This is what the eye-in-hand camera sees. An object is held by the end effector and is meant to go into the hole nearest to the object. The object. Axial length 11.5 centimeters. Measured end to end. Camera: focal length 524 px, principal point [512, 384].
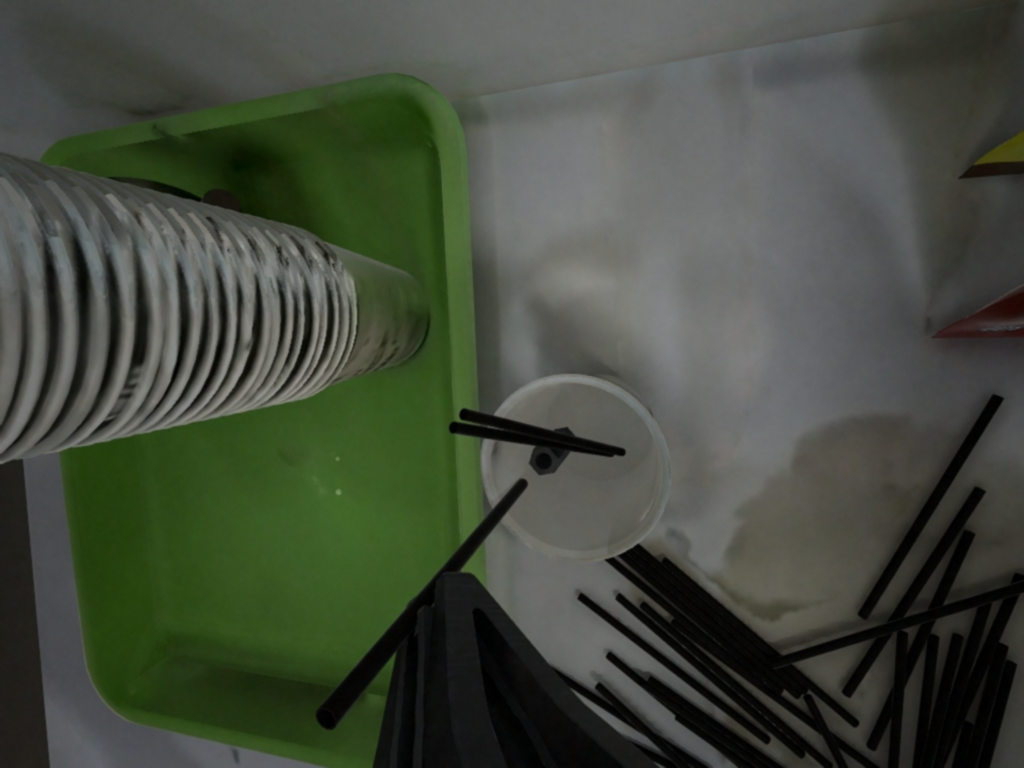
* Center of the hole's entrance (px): [543, 461]
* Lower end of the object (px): [522, 483]
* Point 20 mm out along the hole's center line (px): [532, 473]
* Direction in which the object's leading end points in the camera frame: [0.31, -0.17, 0.94]
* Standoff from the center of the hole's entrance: 3.51 cm
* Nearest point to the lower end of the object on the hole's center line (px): [522, 483]
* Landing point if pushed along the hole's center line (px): [543, 460]
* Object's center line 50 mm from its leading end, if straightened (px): [476, 533]

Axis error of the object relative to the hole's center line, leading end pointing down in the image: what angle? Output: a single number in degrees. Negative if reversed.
-4
